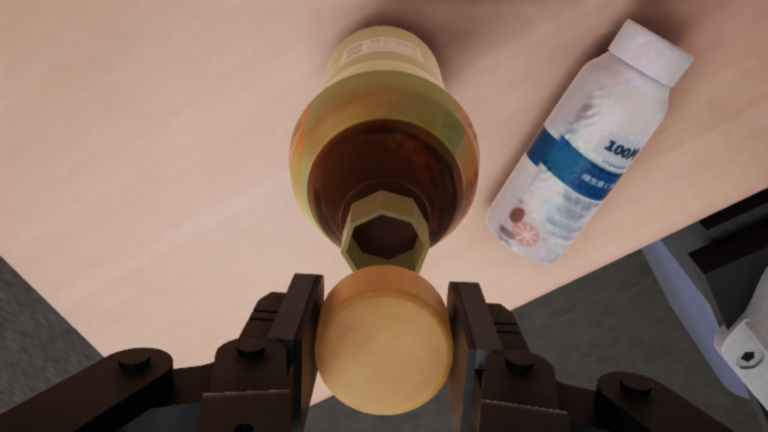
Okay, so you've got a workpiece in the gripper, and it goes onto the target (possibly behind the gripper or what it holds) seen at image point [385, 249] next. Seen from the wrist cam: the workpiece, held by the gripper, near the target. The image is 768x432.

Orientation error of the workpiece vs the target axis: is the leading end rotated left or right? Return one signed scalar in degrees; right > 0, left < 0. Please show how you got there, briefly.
Leading end at [383, 324]
10 mm back along its center line: [383, 343]
If it were straight, that would be at [383, 351]
The difference has a component of 0.1 px left
At about 4.44 px/mm, that's 0.1 / 4.44 = 0.0 mm
Its rear end leans asin(0.0 / 10) = 0° that way
Final answer: 0
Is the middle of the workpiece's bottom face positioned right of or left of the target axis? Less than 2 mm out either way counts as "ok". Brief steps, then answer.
Leading end at [383, 324], target at [385, 249]
Gap along the axis ≈ 35.3 mm
Pushed straight on, it lands at [384, 249]
Its miss has a component of 1.1 px left
Scale that way ≈ 3.48 px/mm
Offset = 1.1 / 3.48 = 0.3 mm
Final answer: ok
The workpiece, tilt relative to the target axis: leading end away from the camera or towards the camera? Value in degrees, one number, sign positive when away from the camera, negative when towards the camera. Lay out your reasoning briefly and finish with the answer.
Leading end at [383, 324]
10 mm back along its center line: [383, 343]
If it were straight, that would be at [383, 351]
The difference has a component of 7.2 px towards the camera
At about 3.53 px/mm, that's 7.2 / 3.53 = 2.0 mm
Its rear end leans asin(2.0 / 10) = 12° that way, so its leading end points away from the camera
Final answer: 12
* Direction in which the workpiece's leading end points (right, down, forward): [0.01, -0.27, 0.96]
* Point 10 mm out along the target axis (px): [385, 267]
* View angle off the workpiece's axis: 25°
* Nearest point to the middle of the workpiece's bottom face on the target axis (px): [385, 323]
